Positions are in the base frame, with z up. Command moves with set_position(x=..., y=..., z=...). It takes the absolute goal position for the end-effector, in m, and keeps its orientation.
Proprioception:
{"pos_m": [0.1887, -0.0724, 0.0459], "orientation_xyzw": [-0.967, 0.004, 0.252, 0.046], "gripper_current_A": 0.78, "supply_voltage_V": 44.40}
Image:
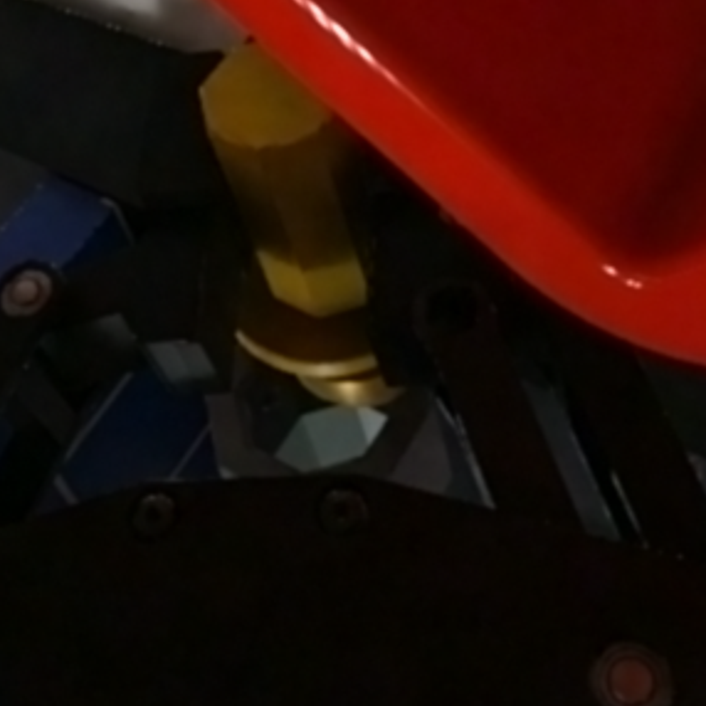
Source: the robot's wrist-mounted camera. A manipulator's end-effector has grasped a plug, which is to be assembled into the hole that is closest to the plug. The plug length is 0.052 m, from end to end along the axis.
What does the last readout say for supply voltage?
44.40 V
